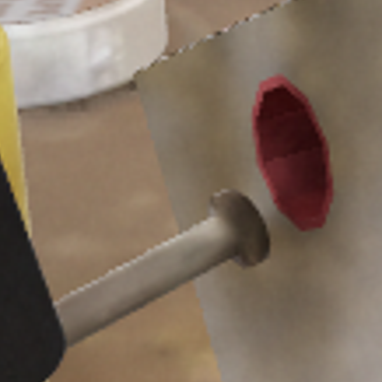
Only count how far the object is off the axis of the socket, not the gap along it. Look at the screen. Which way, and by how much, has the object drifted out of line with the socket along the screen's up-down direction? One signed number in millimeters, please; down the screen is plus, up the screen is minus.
+4 mm

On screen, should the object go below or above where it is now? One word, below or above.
above

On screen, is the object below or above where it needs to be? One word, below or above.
below

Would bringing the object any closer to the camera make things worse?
No

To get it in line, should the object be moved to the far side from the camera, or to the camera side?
To the camera side, 4 mm.

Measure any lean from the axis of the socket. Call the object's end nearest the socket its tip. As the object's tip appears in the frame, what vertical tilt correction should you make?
Tip tilted down

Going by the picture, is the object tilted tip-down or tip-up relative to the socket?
tip-up

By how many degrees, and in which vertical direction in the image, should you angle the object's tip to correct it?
11° down
